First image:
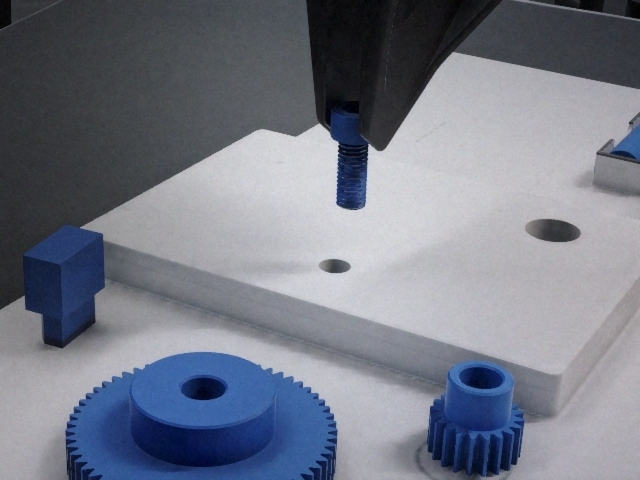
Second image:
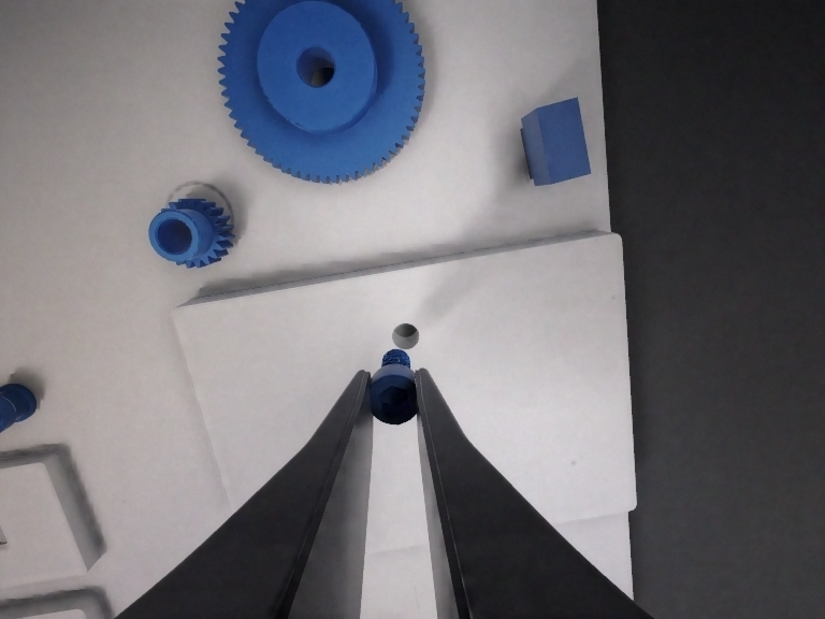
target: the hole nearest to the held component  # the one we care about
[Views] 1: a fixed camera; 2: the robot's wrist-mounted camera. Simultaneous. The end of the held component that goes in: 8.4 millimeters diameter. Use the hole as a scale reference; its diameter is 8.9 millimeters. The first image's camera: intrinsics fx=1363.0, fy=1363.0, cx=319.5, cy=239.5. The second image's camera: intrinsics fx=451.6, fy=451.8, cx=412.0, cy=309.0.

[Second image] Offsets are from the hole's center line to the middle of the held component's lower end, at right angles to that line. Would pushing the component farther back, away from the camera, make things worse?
Yes
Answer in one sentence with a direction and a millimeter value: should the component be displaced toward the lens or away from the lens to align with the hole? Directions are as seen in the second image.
It should be displaced 1.9 mm toward the lens.
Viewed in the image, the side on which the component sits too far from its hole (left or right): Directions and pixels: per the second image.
Left
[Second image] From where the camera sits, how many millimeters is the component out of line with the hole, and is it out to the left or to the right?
3.0 mm, to the left
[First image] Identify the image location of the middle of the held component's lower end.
(350, 204)
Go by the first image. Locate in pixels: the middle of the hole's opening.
(334, 265)
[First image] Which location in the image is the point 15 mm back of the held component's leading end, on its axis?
(353, 154)
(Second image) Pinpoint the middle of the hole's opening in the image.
(405, 336)
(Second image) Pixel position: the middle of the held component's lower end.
(396, 361)
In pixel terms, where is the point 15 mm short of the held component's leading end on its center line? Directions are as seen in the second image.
(394, 380)
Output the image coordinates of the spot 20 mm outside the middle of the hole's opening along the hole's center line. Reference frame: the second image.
(406, 356)
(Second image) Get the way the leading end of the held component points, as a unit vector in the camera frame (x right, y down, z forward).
[-0.01, -0.22, 0.98]
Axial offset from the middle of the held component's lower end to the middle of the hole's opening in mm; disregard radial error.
19.3 mm
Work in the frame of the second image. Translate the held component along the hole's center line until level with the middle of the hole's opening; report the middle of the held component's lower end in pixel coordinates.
(396, 341)
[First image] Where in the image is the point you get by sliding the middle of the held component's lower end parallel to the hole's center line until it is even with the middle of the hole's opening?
(347, 266)
